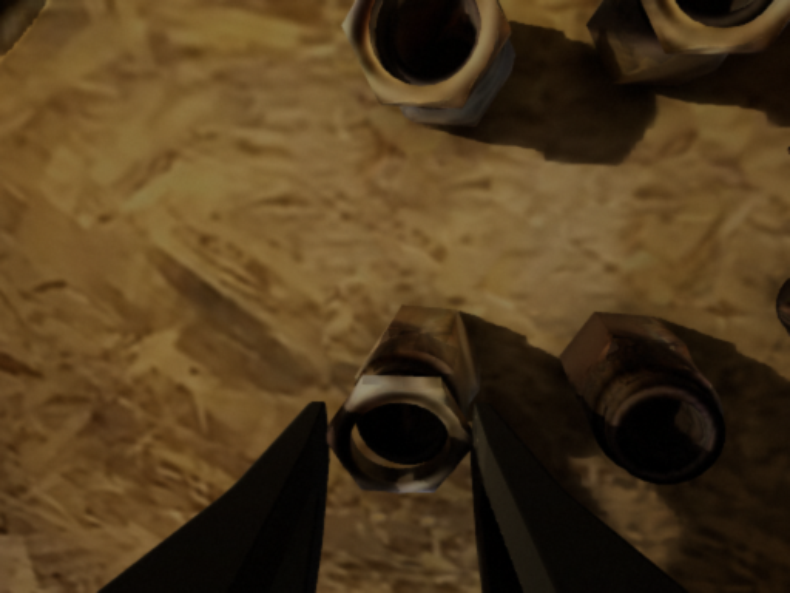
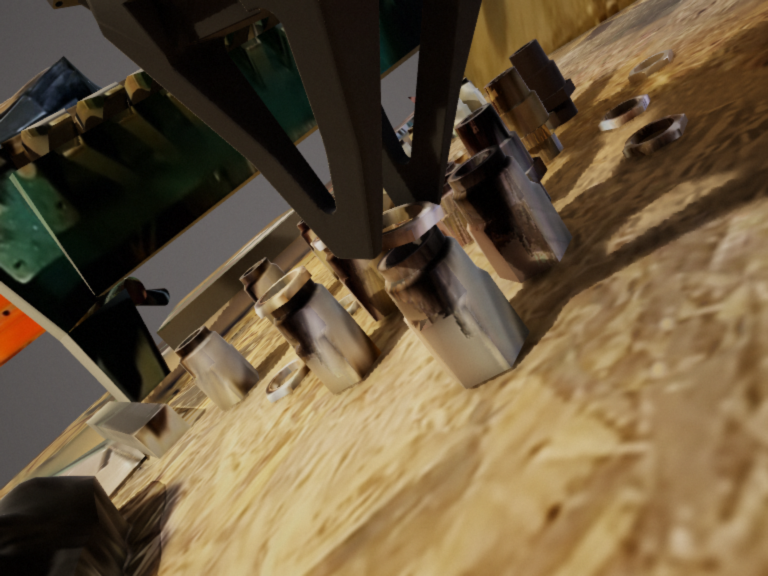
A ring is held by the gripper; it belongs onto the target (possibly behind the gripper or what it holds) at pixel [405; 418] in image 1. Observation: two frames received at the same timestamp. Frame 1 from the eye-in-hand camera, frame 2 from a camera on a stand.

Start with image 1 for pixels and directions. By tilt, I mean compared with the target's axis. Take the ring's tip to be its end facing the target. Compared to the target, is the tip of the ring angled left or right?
Left.

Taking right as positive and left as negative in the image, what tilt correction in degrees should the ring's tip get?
11°

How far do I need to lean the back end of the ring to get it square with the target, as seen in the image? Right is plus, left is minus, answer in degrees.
-11°

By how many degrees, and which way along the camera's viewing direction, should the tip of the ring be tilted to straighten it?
10° away from the camera

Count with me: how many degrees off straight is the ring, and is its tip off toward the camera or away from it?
10 degrees, toward the camera.
